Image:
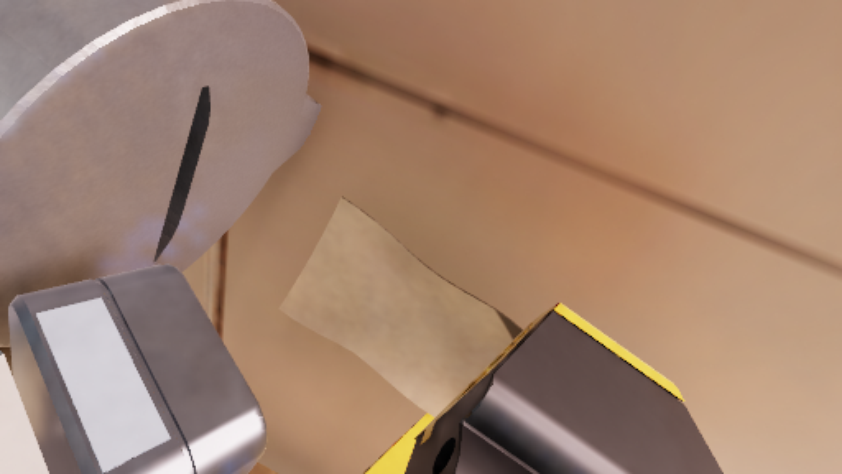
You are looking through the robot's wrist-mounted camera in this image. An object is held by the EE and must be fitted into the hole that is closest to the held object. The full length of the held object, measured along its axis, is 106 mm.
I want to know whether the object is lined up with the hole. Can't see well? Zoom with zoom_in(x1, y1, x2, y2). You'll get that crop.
zoom_in(130, 14, 590, 474)
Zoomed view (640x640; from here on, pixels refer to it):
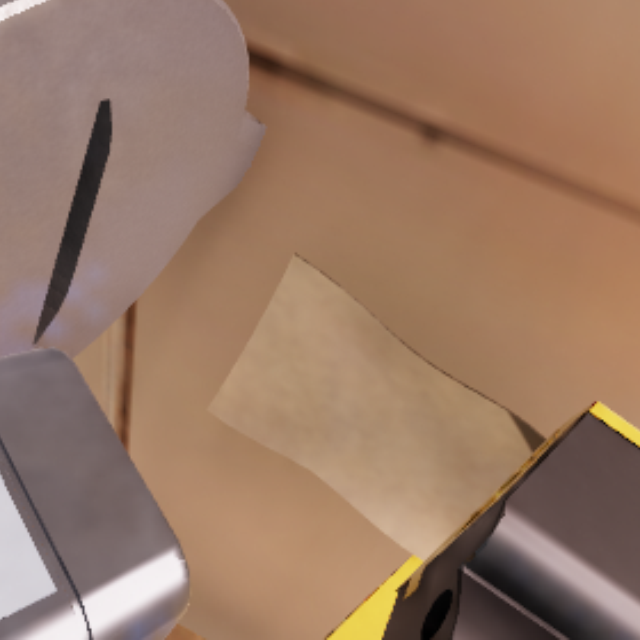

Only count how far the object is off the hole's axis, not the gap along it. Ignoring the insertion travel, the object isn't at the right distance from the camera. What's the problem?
It's too far from the camera.

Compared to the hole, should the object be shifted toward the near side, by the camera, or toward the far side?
Toward the near side, 34.0 mm.
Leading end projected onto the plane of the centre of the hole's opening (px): [148, 258]
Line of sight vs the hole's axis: 65 degrees
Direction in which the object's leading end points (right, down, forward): [-0.80, -0.60, -0.04]
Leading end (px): [248, 334]
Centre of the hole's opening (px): [74, 236]

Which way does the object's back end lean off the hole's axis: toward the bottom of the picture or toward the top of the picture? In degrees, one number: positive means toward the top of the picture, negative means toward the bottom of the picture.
0
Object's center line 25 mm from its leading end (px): [332, 397]
